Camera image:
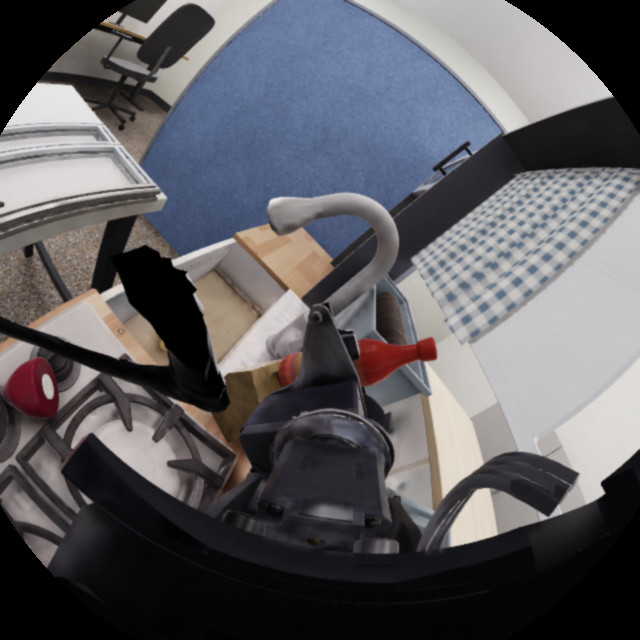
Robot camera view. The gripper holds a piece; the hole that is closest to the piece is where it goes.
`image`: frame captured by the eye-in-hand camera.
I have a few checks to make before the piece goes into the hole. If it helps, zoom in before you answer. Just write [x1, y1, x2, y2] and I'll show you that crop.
[170, 230, 420, 480]
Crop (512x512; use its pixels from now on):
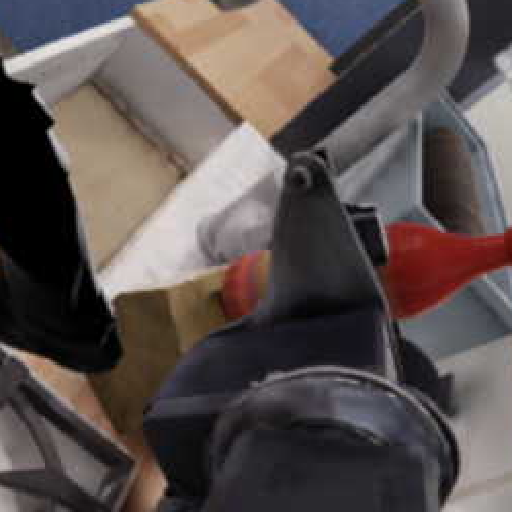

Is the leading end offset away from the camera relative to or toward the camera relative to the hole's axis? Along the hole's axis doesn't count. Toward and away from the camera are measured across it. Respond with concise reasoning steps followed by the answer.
Leading end at x=240, y=298, hole at x=225, y=327
Gap along the axis ≈ 22.1 mm
Pushed straight in, it lands at x=197, y=303
Its miss has a component of 25.1 px toward the camera
Scale that way ≈ 1.47 px/mm
Offset = 25.1 / 1.47 = 17.1 mm
Answer: Toward

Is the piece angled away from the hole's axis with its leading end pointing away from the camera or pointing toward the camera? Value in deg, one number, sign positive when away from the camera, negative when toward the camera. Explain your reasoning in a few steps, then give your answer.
Leading end at x=240, y=298
50 mm back along its center line: x=361, y=278
If it were straight, that would be at x=357, y=283
The difference has a component of 4.6 px away from the camera
At about 1.11 px/mm, that's 4.6 / 1.11 = 4.1 mm
Its rear end leans asin(4.1 / 50) = 5° that way, so its leading end points toward the camera
Answer: -5

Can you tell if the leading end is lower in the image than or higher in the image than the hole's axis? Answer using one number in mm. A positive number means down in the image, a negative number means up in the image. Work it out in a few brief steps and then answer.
Leading end at x=240, y=298, hole at x=225, y=327
Gap along the axis ≈ 22.1 mm
Pushed straight in, it lands at x=197, y=303
Its miss has a component of 26.3 px up in the image
Scale that way ≈ 2.33 px/mm
Offset = 26.3 / 2.33 = 11.3 mm
Answer: -11.3

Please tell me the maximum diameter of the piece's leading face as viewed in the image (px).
72 px

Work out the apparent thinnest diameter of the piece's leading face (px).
37 px

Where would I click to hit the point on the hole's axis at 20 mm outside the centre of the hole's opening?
x=262, y=324

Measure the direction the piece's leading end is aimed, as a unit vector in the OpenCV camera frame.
[-0.90, 0.22, 0.36]

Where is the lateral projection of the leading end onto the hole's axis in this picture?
x=266, y=323
